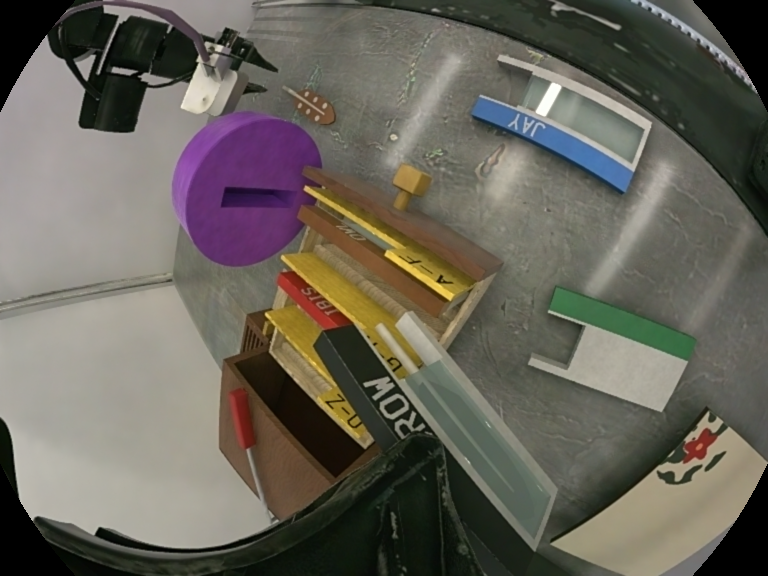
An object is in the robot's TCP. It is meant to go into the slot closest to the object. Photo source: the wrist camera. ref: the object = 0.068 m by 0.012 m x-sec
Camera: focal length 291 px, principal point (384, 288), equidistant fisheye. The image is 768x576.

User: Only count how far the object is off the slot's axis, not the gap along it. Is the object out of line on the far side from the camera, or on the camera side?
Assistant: On the camera side, 11.2 mm.
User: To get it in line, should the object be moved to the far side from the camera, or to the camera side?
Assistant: To the far side from the camera, 11.2 mm.
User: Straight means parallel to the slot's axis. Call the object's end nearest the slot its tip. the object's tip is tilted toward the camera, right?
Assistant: no
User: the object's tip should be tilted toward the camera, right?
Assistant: yes
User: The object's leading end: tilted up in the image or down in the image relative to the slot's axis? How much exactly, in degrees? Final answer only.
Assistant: Up, 13°
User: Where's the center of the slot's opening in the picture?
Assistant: (261, 198)
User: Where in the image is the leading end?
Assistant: (369, 326)
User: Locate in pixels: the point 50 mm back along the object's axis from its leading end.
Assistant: (428, 404)
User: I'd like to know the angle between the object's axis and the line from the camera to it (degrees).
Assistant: 69°
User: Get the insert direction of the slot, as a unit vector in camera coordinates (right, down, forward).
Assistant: [-0.75, -0.55, 0.37]
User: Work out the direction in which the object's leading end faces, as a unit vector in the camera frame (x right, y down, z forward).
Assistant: [-0.57, -0.70, 0.42]
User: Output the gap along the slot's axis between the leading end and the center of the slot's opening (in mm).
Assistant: 144.4 mm
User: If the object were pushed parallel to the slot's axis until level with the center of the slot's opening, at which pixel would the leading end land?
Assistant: (236, 211)
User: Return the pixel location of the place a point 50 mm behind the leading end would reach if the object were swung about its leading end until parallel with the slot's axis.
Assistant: (446, 387)
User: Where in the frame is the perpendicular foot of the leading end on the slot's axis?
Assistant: (398, 299)
